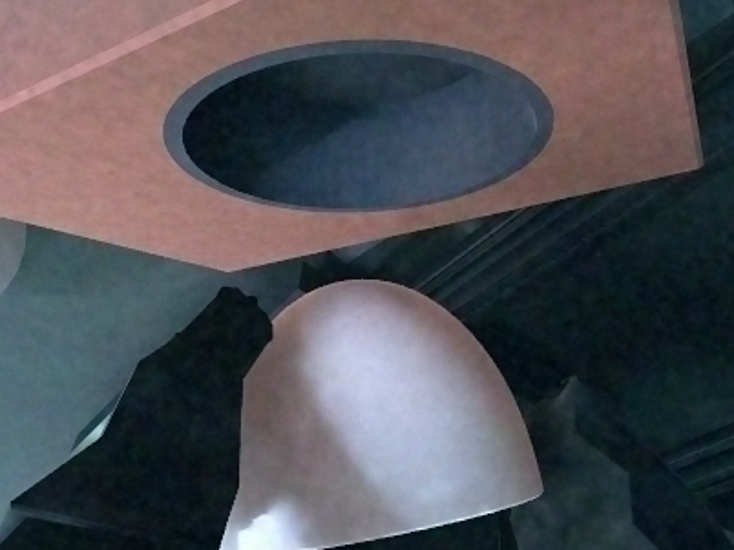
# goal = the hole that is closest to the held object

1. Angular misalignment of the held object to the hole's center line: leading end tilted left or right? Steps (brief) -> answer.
Leading end at [346, 285]
20 mm back along its center line: [371, 443]
If it were straight, that would be at [354, 445]
The difference has a component of 17.5 px right
At about 8.29 px/mm, that's 17.5 / 8.29 = 2.1 mm
Its rear end leans asin(2.1 / 20) = 6° that way, so its leading end points left
Answer: left

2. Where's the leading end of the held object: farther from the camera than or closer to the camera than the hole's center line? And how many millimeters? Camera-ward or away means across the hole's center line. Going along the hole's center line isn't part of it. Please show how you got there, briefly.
Leading end at [346, 285], hole at [363, 151]
Gap along the axis ≈ 13.3 mm
Pushed straight in, it lands at [341, 187]
Its miss has a component of 35.5 px farther from the camera
Scale that way ≈ 3.2 px/mm
Offset = 35.5 / 3.2 = 11.1 mm
Answer: 11.1 mm farther

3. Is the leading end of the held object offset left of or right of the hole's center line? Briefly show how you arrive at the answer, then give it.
Leading end at [346, 285], hole at [363, 151]
Gap along the axis ≈ 13.3 mm
Pushed straight in, it lands at [341, 187]
Its miss has a component of 24.7 px left
Scale that way ≈ 8.13 px/mm
Offset = 24.7 / 8.13 = 3.0 mm
Answer: left

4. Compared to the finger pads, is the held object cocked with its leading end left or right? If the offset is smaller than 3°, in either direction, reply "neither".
left

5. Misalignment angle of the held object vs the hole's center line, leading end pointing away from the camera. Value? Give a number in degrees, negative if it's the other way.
4

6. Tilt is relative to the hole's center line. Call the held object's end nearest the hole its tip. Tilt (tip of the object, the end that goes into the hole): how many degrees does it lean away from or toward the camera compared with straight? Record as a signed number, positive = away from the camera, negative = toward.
4°

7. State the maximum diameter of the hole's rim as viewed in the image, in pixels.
355

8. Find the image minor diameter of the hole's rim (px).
155

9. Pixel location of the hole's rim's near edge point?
[363, 52]

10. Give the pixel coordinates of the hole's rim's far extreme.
[364, 208]

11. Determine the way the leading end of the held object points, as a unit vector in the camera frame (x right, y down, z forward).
[-0.18, -0.95, 0.24]

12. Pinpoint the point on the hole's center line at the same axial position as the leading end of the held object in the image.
[370, 262]
